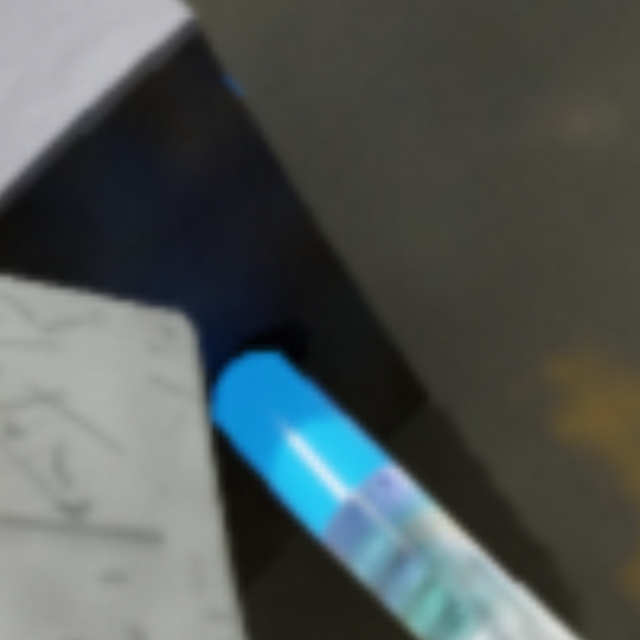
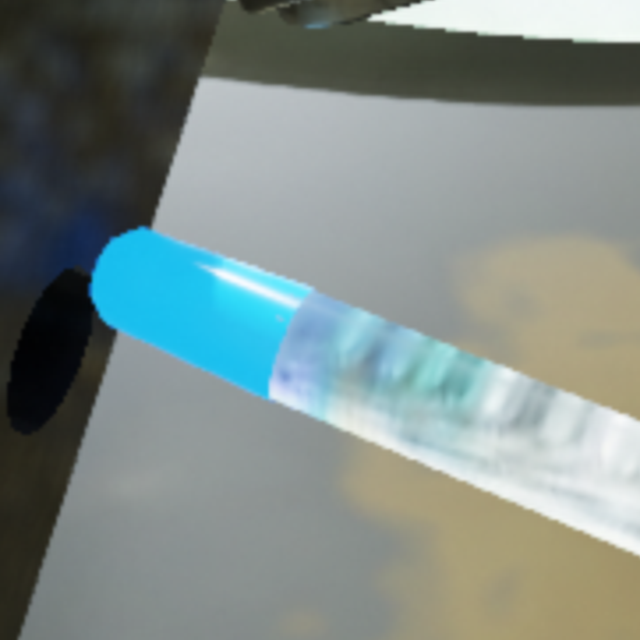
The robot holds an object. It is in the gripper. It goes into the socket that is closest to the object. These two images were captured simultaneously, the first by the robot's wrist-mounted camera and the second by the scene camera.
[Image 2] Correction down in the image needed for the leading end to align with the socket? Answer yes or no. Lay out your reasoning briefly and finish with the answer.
Leading end at [106, 268], socket at [51, 350]
Gap along the axis ≈ 2.2 mm
Pushed straight in, it lands at [80, 259]
Its miss has a component of 96.1 px up in the image
Scale that way ≈ 13.81 px/mm
Offset = 96.1 / 13.81 = 7.0 mm
Answer: Yes
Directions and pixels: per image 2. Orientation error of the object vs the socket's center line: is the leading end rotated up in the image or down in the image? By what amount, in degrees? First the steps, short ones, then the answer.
Leading end at [106, 268]
30 mm back along its center line: [493, 428]
If it were straight, that would be at [499, 405]
The difference has a component of 23.0 px down in the image
At about 14.96 px/mm, that's 23.0 / 14.96 = 1.5 mm
Its back end leans asin(1.5 / 30) = 3° that way, so its leading end points up in the image
Answer: 3 deg up
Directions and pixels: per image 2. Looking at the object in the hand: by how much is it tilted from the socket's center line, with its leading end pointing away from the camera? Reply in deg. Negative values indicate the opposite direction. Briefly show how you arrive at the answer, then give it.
Leading end at [106, 268]
30 mm back along its center line: [493, 428]
If it were straight, that would be at [499, 405]
The difference has a component of 2.7 px farther from the camera
At about 1.89 px/mm, that's 2.7 / 1.89 = 1.4 mm
Its back end leans asin(1.4 / 30) = 3° that way, so its leading end points closer to the camera
Answer: -3
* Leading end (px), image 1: [237, 375]
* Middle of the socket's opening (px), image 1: [252, 379]
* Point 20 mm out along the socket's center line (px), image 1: [397, 544]
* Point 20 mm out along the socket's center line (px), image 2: [302, 444]
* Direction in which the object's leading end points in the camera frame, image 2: [-0.90, -0.33, 0.28]
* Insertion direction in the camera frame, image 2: [-0.91, -0.27, 0.32]
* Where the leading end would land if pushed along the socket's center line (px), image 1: [222, 357]
